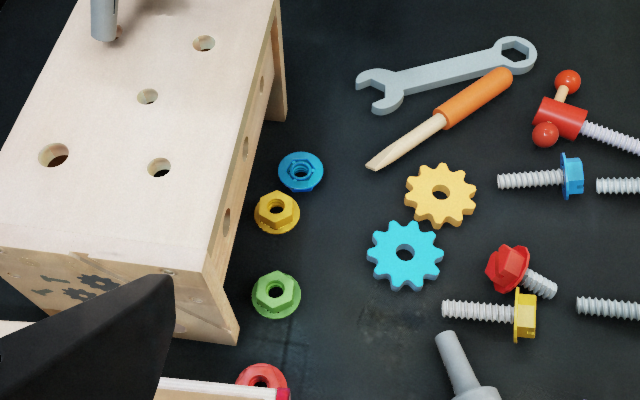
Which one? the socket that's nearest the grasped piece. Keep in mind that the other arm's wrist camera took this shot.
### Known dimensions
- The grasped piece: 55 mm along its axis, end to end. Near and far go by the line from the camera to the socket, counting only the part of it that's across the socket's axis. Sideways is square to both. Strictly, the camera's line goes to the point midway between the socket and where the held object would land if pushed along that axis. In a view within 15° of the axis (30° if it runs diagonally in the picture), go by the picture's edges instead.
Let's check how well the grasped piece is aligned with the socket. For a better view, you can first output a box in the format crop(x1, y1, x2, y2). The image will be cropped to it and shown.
crop(40, 0, 160, 120)
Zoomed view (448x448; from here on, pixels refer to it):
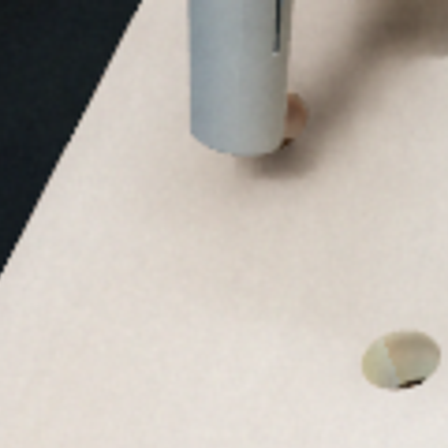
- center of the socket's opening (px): (259, 120)
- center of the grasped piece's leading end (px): (236, 134)
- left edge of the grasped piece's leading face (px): (190, 133)
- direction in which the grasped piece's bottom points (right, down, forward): [-0.26, 0.73, 0.64]
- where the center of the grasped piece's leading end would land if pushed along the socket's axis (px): (258, 185)
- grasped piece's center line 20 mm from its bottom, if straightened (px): (195, 35)
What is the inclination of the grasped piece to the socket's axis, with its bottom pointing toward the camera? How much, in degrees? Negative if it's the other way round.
+9
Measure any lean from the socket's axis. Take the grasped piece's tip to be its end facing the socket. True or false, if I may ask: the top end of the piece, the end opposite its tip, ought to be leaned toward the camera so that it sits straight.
True
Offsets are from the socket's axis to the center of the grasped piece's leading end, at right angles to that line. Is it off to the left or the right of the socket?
left
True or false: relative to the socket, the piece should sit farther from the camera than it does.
True
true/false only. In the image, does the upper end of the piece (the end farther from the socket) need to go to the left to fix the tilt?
true
